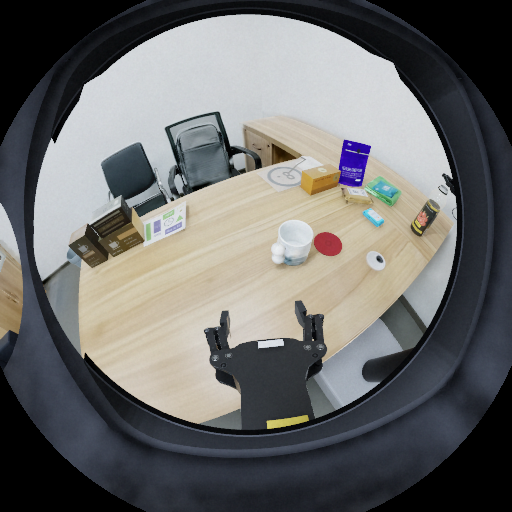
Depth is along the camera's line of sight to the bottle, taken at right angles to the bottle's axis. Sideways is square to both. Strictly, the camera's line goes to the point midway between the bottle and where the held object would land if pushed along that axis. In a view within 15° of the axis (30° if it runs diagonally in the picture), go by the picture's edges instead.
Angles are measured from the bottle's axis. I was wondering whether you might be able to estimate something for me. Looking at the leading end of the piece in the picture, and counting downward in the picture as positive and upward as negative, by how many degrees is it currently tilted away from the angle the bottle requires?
-28°
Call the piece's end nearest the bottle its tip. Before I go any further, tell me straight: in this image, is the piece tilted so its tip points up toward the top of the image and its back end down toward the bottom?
Yes
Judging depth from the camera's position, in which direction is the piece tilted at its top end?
Away from the camera's position
